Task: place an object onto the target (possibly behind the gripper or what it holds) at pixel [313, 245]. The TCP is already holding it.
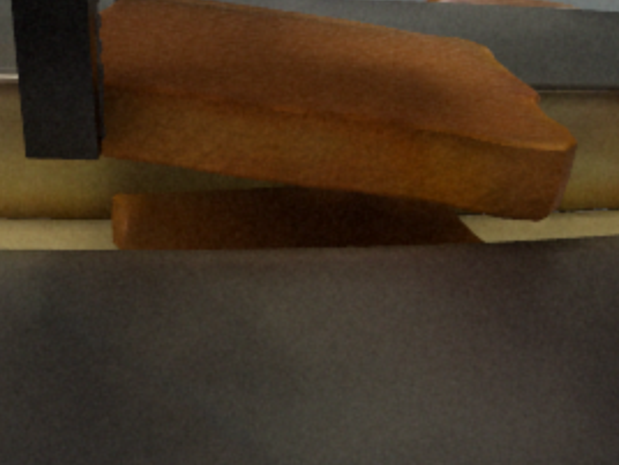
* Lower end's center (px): [303, 117]
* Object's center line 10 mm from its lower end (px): [311, 69]
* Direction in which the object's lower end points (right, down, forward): [-0.09, 0.94, 0.32]
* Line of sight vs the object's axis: 71.7°
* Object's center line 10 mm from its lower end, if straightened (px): [308, 69]
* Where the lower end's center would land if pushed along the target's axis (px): [291, 245]
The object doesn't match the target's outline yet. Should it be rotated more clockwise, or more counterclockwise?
It should be rotated more counterclockwise.
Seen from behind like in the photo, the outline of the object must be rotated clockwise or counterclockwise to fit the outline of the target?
counterclockwise
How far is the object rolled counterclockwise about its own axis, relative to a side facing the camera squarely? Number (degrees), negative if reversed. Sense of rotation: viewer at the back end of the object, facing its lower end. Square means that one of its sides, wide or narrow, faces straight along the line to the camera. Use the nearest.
1.1
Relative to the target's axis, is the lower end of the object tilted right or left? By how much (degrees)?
3.6° left
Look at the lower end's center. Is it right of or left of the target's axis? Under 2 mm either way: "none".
Left
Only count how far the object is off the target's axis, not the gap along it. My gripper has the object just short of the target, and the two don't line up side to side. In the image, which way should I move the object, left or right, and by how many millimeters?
Right, 5 mm
